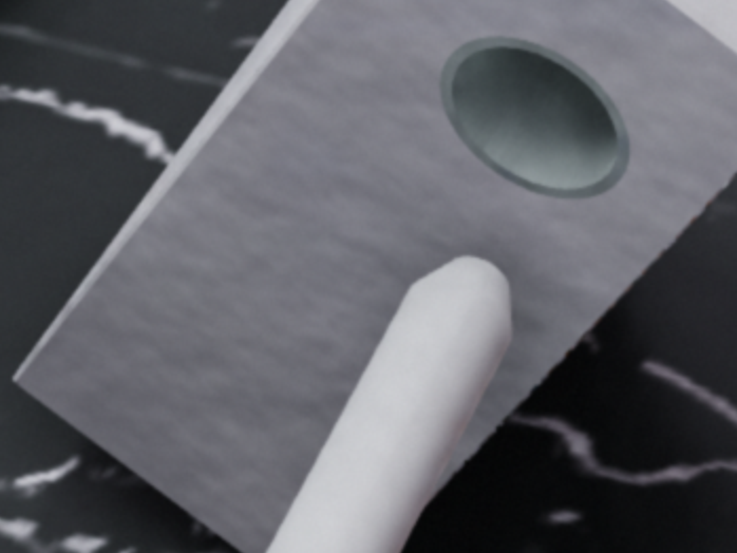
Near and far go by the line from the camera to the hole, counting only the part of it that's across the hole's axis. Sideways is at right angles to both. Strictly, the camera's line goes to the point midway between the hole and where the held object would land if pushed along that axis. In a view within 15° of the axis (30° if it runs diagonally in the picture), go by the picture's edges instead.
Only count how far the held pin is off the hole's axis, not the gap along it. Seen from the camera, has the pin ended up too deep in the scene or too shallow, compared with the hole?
Too deep
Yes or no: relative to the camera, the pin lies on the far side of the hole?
Yes
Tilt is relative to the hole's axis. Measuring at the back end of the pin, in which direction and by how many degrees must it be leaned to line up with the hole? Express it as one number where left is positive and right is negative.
+5°
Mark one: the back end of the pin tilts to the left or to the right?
right
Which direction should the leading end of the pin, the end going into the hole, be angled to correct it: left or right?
right
